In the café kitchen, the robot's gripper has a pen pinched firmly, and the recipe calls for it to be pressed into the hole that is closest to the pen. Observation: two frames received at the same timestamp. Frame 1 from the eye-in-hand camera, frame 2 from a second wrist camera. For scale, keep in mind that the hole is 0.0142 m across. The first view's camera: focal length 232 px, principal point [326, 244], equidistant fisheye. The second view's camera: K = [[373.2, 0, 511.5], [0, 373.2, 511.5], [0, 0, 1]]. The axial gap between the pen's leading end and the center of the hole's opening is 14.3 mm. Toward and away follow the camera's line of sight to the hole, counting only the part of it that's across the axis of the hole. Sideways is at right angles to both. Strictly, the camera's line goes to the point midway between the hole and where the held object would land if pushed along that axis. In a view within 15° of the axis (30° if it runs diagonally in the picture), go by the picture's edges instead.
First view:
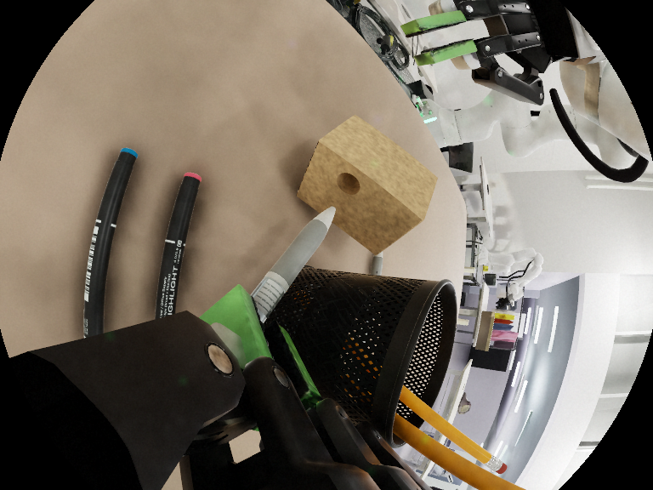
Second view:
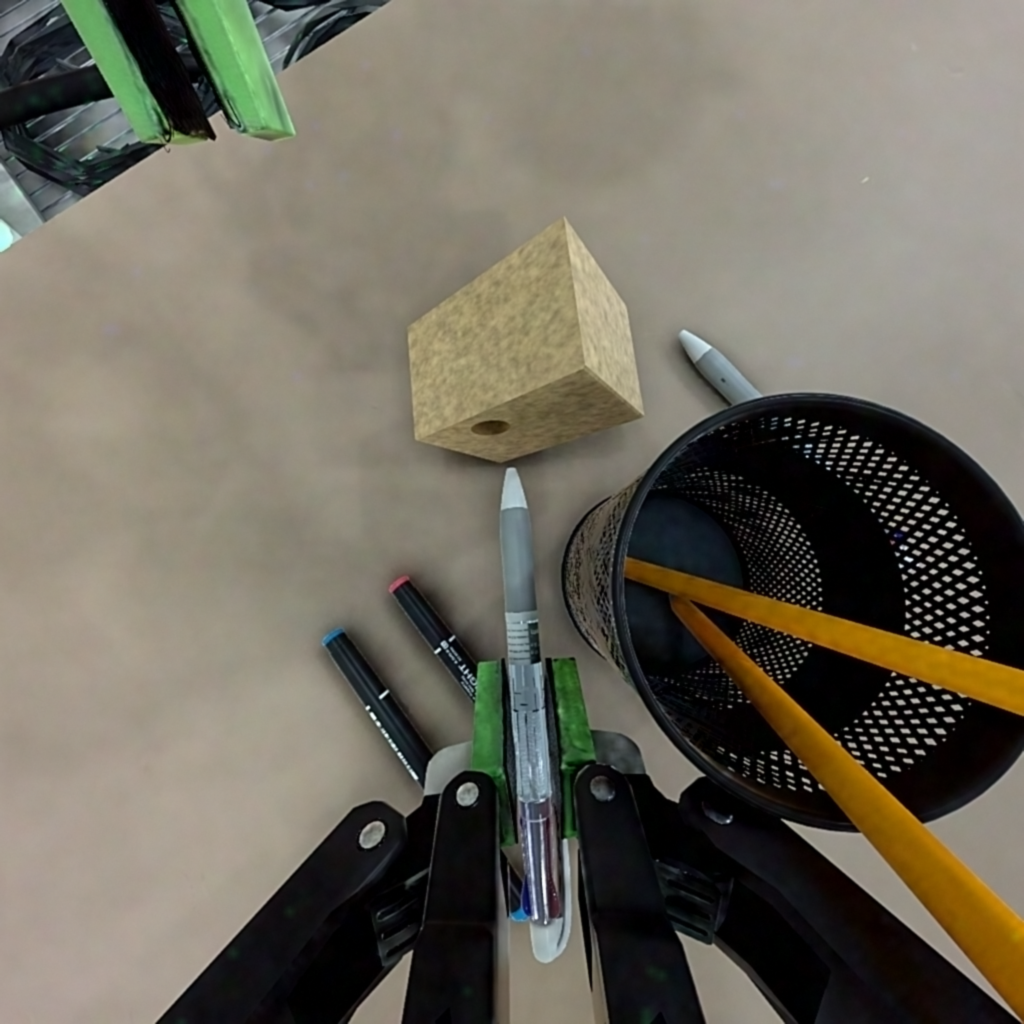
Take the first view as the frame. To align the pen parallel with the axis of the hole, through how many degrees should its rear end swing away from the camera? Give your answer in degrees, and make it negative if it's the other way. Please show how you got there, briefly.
If it were straight, the pen would be seen about 51° from end-on
It's seen about 46° from end-on
Its rear end leans 51 - 46 = 5° nearer to the camera, so its leading end points further from the camera
Answer: 5

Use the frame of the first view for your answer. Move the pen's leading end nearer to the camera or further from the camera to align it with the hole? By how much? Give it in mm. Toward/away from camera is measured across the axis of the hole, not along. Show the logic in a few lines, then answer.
The first view: leading end at [333, 208], hole at [348, 183]
The second view: leading end at [511, 468], hole at [490, 428]
Let g be the gap along the axis, d the offset away from the first view's camera, and s the offset to the right in the first view
s ≈ 2.2 mm
In the first view it looks 15.2 mm out along the axis: 0.69 g + 0.72 d - 0.01 s = 15.2
In the second view it looks 15.1 mm out along the axis: 0.93 g + 0.3 d - 0.2 s = 15.1
Solving: g = 14.3 mm, d = 7.4 mm
Answer: Nearer, 7.4 mm

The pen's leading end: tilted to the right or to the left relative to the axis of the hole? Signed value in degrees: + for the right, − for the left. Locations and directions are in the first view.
0
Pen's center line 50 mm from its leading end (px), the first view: [278, 279]
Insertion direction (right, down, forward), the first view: [0.50, -0.69, 0.52]
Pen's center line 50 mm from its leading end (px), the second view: [520, 610]
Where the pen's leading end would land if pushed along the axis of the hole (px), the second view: [507, 431]
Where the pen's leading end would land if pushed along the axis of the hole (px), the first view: [345, 193]

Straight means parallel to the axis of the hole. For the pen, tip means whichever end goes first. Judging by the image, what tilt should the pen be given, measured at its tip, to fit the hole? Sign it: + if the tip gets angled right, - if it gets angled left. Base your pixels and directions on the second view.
-2°

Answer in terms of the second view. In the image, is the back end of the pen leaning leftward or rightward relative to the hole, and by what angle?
Leftward, 2°

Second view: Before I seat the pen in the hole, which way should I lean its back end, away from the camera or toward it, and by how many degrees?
Away from the camera, by 4 degrees.
